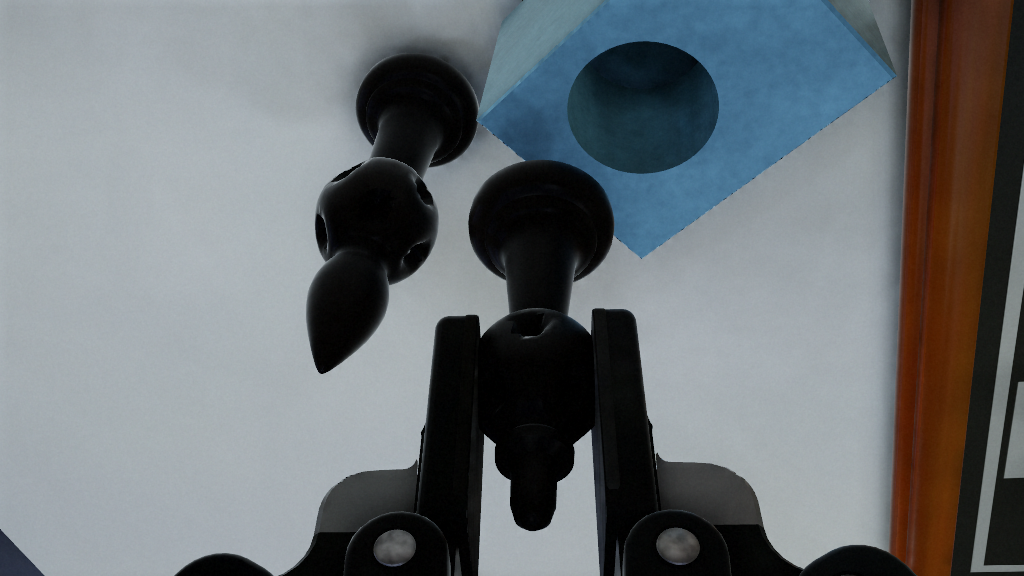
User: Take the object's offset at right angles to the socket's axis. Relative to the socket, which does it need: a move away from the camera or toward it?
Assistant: toward
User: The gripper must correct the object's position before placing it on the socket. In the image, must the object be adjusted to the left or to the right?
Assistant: To the right
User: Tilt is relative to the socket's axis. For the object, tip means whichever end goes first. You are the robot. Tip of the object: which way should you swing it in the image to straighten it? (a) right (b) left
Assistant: a
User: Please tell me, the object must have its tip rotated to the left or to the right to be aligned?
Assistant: To the right.
